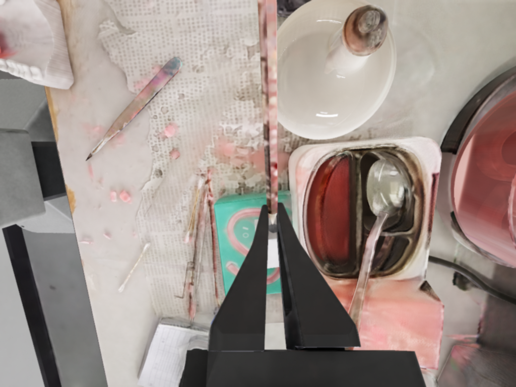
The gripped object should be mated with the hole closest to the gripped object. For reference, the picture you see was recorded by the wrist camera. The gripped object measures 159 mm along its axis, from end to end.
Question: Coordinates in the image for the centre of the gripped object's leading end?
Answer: [272, 224]

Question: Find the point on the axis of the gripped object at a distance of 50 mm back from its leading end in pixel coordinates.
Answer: [271, 155]

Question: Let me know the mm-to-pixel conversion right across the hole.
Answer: 1.3

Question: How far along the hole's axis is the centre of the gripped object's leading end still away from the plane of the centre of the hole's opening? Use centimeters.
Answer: 1.68 cm

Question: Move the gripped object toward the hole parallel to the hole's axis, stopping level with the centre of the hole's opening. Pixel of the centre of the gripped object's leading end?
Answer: [272, 239]

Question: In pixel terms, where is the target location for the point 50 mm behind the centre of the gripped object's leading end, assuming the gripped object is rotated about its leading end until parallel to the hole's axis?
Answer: [273, 160]

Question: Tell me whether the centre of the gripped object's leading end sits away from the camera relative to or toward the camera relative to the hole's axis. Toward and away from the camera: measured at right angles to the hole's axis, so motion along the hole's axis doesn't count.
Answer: Toward

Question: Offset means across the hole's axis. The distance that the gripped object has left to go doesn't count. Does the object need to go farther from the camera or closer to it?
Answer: Farther from the camera, by 10.4 mm.

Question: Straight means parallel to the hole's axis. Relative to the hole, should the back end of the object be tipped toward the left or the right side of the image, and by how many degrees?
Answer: Toward the right side, 2 degrees

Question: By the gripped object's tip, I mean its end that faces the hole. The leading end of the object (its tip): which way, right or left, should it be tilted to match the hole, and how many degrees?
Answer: Left, 2°

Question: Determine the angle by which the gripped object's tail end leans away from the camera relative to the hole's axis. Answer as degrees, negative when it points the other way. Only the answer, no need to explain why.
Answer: 5

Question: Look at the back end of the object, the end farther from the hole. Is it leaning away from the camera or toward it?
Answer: Away
